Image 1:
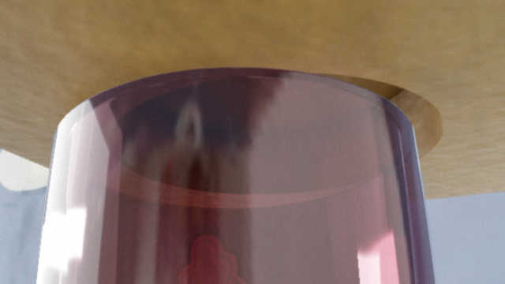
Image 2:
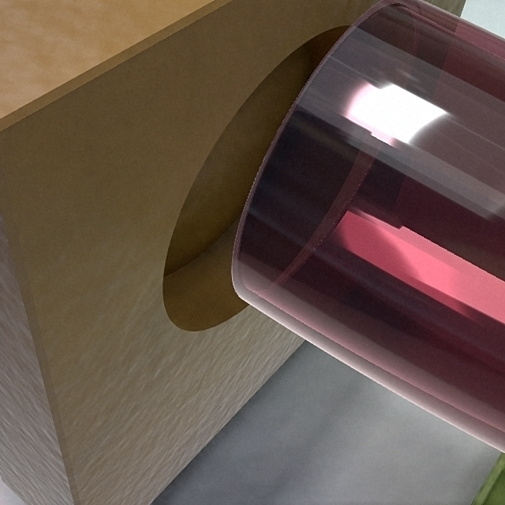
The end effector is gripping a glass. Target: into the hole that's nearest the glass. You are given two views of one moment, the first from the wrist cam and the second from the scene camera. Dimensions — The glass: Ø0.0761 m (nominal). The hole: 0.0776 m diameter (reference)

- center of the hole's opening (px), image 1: (274,151)
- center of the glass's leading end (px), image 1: (236,160)
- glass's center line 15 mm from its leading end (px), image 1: (237,226)
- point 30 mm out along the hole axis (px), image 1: (281,279)
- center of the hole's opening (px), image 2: (281,189)
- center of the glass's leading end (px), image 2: (331,157)
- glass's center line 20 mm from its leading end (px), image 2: (408,199)
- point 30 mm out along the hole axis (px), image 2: (392,259)
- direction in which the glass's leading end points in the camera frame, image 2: [-0.81, -0.50, 0.31]
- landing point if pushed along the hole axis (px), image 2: (313,147)
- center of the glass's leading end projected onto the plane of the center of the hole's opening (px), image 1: (236,139)
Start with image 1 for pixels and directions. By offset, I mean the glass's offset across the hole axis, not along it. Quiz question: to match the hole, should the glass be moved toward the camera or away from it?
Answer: Away from it
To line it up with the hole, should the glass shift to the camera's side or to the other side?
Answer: the other side
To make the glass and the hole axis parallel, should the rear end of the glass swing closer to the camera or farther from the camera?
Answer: farther
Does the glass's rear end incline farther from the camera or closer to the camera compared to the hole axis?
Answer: closer
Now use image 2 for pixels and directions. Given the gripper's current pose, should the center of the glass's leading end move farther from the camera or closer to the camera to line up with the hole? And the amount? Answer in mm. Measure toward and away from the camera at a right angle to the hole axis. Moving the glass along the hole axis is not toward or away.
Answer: 3.8 mm closer
